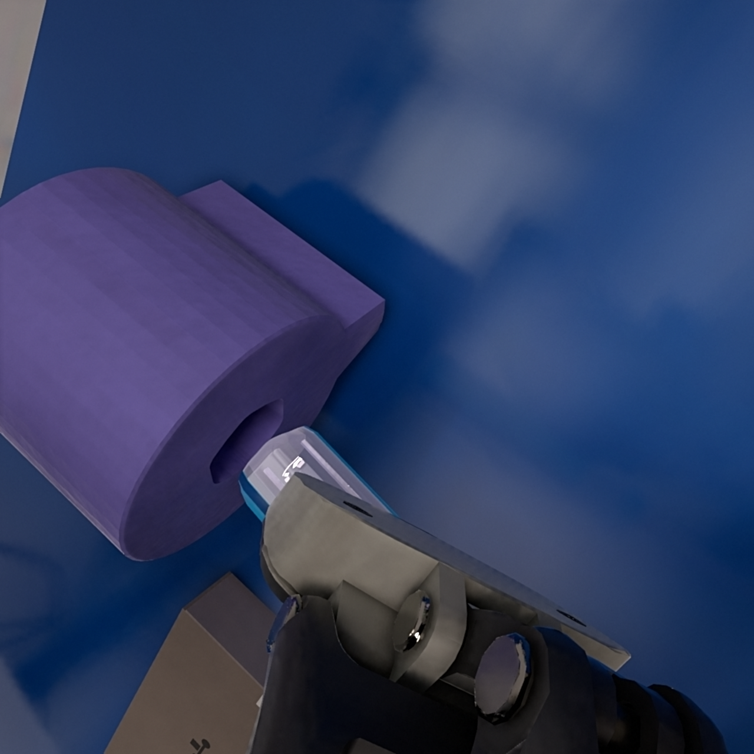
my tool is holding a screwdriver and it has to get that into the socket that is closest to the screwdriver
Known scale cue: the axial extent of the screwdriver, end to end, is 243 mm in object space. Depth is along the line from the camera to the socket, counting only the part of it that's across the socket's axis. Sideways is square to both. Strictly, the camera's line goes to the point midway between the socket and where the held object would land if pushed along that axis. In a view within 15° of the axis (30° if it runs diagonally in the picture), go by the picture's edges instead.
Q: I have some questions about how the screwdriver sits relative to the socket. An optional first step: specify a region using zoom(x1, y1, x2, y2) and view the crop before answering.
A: zoom(190, 340, 350, 500)
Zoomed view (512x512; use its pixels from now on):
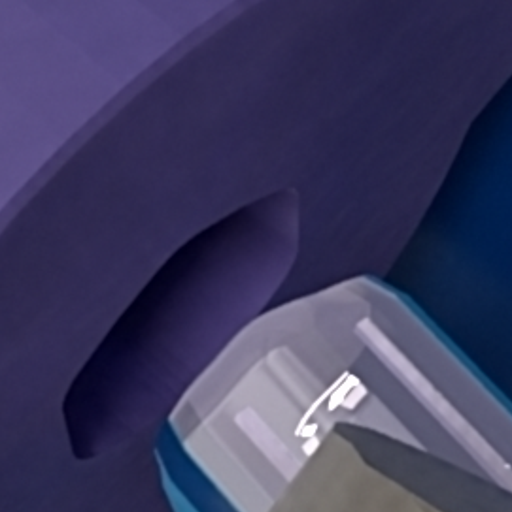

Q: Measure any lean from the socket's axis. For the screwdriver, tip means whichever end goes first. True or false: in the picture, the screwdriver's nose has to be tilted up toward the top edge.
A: False

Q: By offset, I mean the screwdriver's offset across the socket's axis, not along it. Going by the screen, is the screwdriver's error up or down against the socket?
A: The error is up on the screen.

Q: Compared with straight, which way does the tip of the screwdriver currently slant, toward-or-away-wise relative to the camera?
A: Away from the camera

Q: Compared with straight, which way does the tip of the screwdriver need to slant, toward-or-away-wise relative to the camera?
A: Toward the camera

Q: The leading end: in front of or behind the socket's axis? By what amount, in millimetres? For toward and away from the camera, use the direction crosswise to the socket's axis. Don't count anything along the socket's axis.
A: behind, 1.6 mm

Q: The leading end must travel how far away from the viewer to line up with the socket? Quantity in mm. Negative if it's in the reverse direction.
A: -1.6

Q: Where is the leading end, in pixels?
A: (254, 365)

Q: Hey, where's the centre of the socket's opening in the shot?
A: (187, 324)

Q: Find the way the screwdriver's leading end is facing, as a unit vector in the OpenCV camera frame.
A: [-0.68, -0.64, 0.35]

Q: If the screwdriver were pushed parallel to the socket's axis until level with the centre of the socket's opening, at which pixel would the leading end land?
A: (201, 319)

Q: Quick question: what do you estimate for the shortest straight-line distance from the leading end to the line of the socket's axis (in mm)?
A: 1.9 mm

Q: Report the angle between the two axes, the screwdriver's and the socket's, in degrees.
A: 8.5°
